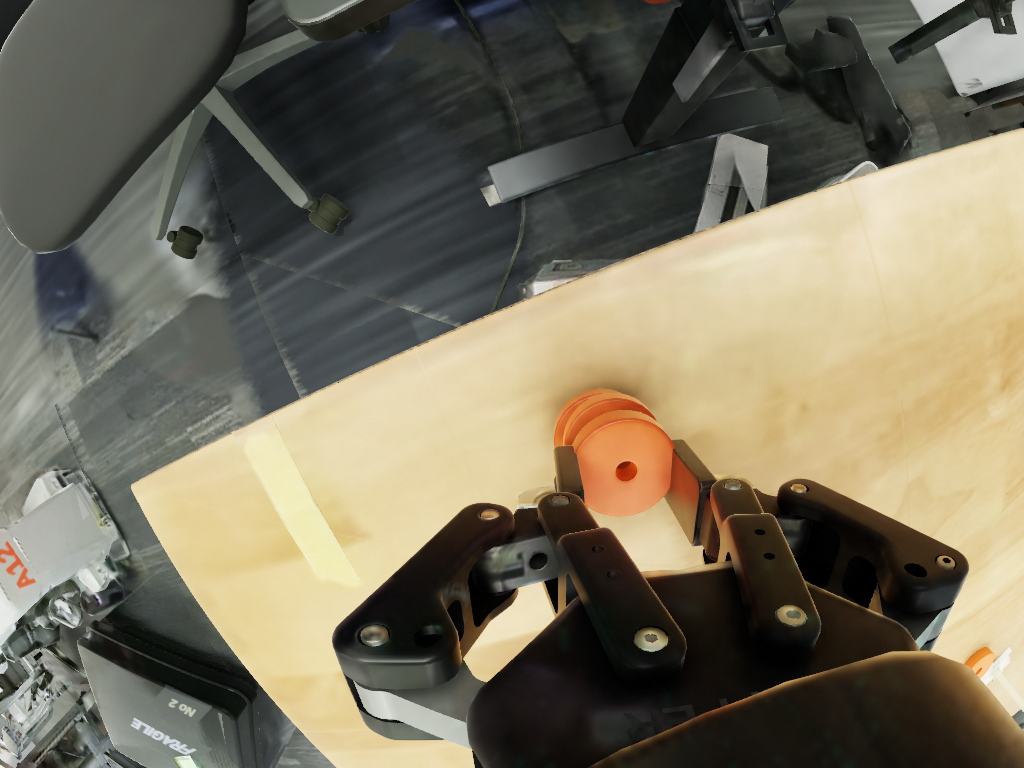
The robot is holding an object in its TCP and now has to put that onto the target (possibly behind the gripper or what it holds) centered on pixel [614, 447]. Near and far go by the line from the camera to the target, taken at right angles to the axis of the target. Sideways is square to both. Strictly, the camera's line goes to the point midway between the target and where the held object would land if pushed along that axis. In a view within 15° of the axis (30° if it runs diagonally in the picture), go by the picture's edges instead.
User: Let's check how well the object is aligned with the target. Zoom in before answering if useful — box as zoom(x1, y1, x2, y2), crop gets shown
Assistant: zoom(500, 370, 700, 570)
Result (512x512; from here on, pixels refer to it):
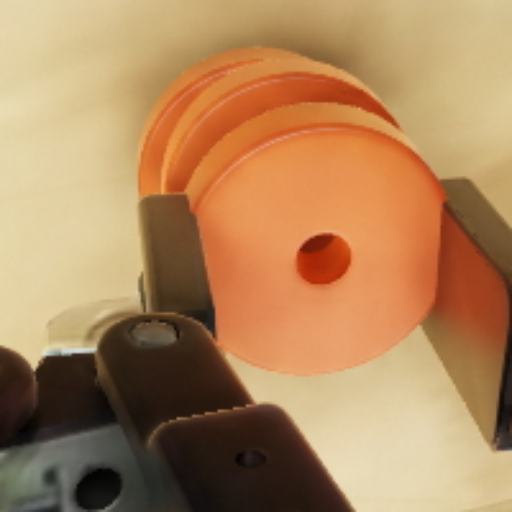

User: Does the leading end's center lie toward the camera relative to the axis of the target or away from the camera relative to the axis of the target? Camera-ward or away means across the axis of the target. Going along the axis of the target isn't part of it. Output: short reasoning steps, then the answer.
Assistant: Leading end at (307, 226), target at (292, 199)
Gap along the axis ≈ 6.1 mm
Pushed straight on, it lands at (301, 210)
Its miss has a component of 14.0 px away from the camera
Scale that way ≈ 6.47 px/mm
Offset = 14.0 / 6.47 = 2.2 mm
Final answer: away

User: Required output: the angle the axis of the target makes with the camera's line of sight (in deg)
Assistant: 22°

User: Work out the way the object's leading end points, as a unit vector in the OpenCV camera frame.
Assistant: [0.03, -0.26, 0.96]

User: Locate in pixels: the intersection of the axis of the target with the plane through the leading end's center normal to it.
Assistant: (298, 214)

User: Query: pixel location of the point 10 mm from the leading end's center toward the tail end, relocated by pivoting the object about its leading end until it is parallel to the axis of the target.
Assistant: (318, 253)
